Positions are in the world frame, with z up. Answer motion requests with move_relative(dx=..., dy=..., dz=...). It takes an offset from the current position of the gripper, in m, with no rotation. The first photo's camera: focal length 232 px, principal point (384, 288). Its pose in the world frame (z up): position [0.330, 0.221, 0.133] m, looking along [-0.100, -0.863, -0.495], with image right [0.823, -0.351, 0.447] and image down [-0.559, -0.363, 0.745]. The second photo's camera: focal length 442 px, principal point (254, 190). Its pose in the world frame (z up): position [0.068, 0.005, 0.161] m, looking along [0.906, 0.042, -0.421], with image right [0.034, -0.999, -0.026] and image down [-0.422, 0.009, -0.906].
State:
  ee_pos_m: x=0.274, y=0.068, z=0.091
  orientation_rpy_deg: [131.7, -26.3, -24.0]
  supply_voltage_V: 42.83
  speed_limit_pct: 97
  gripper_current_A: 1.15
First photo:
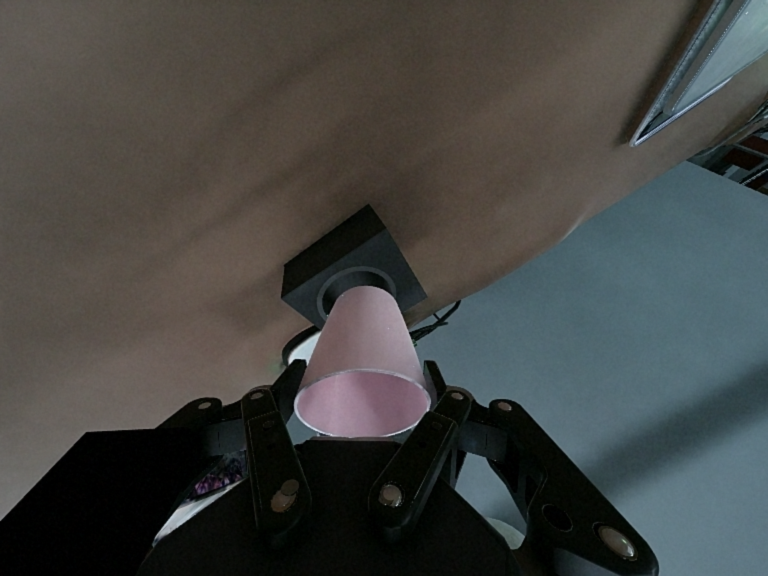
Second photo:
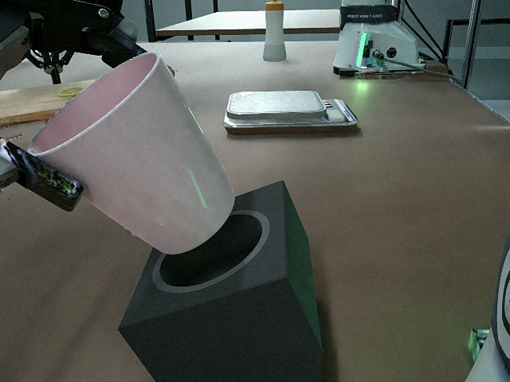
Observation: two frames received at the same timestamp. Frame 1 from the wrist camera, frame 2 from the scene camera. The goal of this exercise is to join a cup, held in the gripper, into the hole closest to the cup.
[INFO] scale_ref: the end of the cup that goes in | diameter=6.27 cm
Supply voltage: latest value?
42.83 V
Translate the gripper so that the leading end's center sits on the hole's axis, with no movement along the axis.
move_relative(dx=-0.005, dy=-0.001, dz=0.000)
